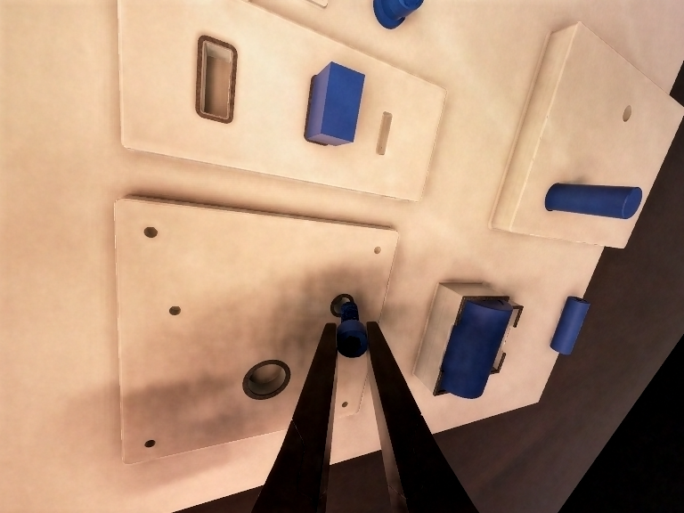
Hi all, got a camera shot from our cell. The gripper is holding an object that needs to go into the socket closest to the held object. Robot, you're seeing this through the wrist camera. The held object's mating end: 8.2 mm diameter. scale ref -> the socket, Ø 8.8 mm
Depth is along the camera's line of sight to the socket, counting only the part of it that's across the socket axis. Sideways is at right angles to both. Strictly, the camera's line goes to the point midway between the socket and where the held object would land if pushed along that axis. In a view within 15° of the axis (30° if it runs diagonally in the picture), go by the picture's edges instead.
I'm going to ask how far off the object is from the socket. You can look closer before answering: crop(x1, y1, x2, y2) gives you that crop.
crop(320, 270, 420, 370)
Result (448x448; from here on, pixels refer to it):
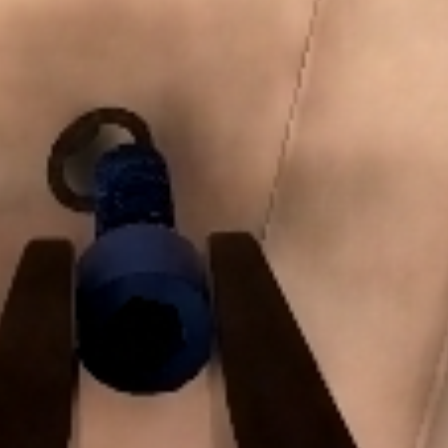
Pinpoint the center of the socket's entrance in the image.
[101, 161]
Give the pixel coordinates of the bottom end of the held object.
[131, 175]
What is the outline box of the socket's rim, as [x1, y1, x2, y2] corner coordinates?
[63, 124, 137, 198]
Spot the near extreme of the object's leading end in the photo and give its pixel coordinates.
[110, 147]
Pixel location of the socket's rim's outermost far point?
[123, 185]
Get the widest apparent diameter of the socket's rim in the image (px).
82 px
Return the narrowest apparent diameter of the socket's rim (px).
65 px
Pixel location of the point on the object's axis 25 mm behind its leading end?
[144, 317]
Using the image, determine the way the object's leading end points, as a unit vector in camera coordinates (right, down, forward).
[-0.02, -0.31, 0.95]
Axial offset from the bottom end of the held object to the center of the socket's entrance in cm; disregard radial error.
0.2 cm
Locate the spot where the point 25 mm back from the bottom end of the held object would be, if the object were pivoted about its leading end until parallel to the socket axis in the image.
[247, 305]
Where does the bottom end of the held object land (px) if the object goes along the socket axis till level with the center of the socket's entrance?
[123, 167]
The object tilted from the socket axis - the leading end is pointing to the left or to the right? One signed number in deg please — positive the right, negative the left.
17
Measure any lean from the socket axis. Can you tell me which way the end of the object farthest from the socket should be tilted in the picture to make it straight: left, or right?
Right
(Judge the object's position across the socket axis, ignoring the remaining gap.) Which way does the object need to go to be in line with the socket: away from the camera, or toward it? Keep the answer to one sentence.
It needs to go toward the camera.
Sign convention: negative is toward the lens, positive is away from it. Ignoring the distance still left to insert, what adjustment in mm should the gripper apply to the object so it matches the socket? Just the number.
-3
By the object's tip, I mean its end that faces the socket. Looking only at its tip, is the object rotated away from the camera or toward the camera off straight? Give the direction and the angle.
Away from the camera, 14°
